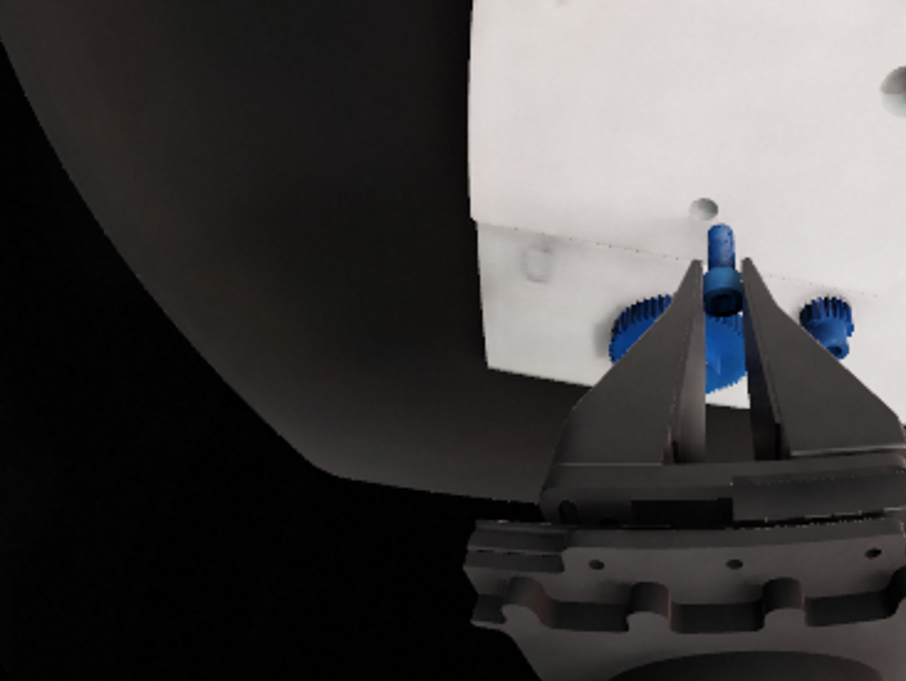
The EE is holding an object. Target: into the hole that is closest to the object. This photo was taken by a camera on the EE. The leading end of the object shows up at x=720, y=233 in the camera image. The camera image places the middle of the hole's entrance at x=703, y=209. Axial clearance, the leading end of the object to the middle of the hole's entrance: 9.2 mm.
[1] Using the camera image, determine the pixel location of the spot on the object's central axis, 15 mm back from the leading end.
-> x=721, y=268
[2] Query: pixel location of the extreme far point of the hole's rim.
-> x=703, y=220
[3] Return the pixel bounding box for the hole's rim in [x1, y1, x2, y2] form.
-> [689, 198, 717, 220]
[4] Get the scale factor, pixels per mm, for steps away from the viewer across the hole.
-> 2.4
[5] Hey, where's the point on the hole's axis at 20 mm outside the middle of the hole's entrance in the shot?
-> x=701, y=254
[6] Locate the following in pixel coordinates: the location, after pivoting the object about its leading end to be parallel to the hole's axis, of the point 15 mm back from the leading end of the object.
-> x=720, y=269
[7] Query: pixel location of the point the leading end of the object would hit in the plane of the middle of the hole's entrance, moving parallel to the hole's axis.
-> x=720, y=213
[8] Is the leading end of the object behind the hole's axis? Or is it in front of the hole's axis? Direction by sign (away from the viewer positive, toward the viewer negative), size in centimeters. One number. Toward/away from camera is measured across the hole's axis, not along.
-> 0.14
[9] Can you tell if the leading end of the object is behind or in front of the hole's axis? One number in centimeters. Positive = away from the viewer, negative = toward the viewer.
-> 0.14
